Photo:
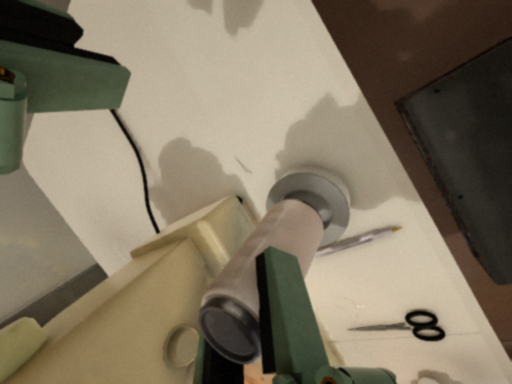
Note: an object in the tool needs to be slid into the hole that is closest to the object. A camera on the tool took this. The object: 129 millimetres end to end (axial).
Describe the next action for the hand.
Swing the object's tail end 3 degrees to the right and 2 degrees further from the camera, pivoting on its leading end. Move the object 4.2 mm to the right. Then guide it straight in.
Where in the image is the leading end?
[295, 221]
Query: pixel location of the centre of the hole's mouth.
[304, 212]
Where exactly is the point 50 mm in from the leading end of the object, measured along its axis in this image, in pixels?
[279, 248]
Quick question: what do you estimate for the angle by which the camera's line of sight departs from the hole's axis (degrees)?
29 degrees
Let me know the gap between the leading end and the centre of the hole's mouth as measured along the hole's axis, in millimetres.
24.1 mm
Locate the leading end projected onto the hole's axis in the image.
[299, 223]
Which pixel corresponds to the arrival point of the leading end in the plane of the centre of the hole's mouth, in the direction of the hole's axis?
[300, 211]
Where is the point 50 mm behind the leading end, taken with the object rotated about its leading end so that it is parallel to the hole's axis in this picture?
[281, 251]
